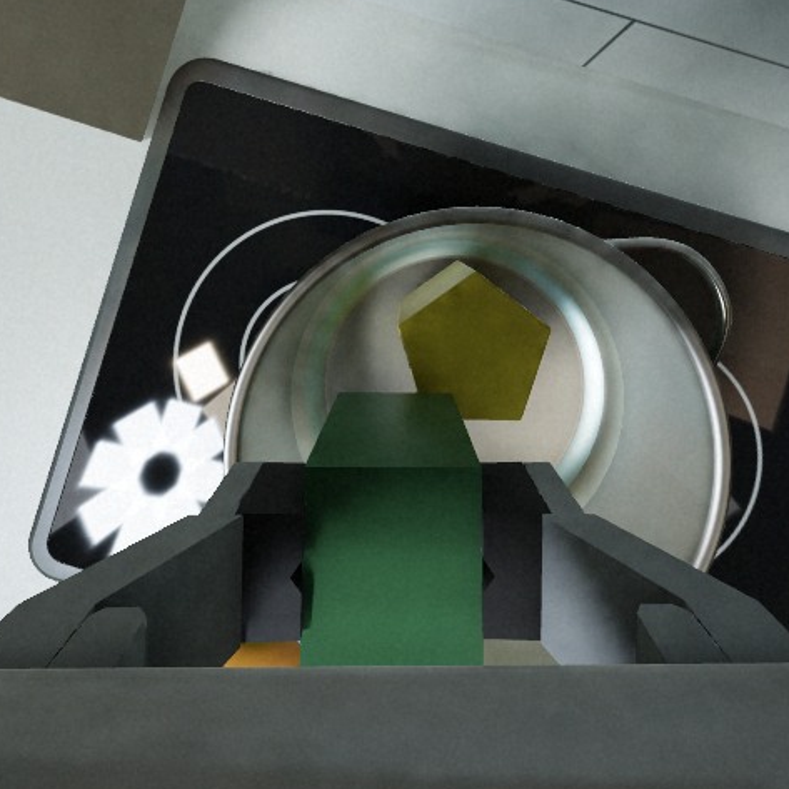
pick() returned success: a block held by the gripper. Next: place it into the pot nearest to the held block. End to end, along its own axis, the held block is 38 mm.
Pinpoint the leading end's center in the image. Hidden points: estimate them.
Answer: [394, 476]
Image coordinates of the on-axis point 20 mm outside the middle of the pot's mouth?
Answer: [495, 517]
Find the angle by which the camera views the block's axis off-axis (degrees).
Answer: 25 degrees
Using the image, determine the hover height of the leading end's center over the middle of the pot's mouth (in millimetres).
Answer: 4 mm
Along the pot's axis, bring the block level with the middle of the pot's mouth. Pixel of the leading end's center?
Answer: [395, 467]
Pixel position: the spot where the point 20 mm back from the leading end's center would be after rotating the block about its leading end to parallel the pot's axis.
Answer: [392, 537]
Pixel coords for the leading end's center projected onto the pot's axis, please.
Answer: [480, 471]
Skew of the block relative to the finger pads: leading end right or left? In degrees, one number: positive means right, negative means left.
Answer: 1
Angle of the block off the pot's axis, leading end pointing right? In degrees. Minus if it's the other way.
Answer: -1
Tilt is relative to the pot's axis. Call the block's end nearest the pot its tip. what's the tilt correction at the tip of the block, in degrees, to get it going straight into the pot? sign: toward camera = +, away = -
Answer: +4°
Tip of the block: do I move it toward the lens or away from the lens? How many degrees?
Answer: Toward the lens, 4°
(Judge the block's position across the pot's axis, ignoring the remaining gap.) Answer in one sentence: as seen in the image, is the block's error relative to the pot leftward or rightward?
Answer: Its error is leftward.
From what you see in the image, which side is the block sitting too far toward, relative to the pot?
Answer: The left
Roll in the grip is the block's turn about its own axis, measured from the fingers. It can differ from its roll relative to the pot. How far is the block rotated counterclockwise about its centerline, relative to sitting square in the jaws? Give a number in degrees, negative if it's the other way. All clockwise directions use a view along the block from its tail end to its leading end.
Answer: 0
